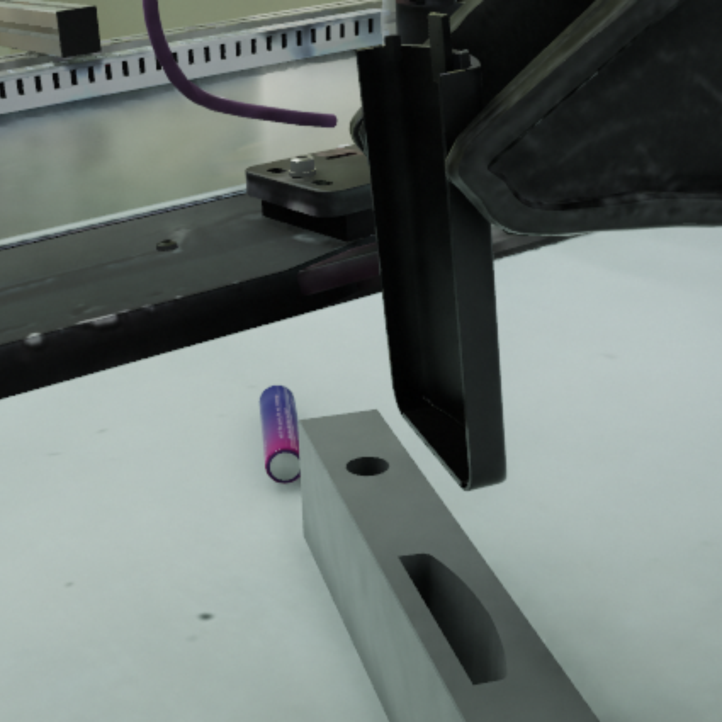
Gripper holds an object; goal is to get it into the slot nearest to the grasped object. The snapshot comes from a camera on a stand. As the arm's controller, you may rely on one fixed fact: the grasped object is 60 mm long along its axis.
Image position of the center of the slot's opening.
(458, 611)
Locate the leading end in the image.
(456, 445)
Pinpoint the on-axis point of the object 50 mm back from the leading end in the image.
(427, 101)
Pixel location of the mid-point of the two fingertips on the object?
(466, 215)
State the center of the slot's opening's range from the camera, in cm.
20.0 cm
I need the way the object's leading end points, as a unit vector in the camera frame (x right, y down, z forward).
[0.18, 0.87, 0.46]
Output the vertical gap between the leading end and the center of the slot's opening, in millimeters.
29.9 mm
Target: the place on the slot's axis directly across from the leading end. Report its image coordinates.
(462, 445)
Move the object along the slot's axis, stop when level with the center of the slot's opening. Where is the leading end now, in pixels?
(452, 610)
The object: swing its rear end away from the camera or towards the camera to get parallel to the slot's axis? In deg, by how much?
towards, 1°
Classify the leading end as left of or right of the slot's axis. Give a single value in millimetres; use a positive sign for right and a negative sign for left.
-0.9
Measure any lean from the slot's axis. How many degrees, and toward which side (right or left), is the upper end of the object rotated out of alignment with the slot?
6° to the left
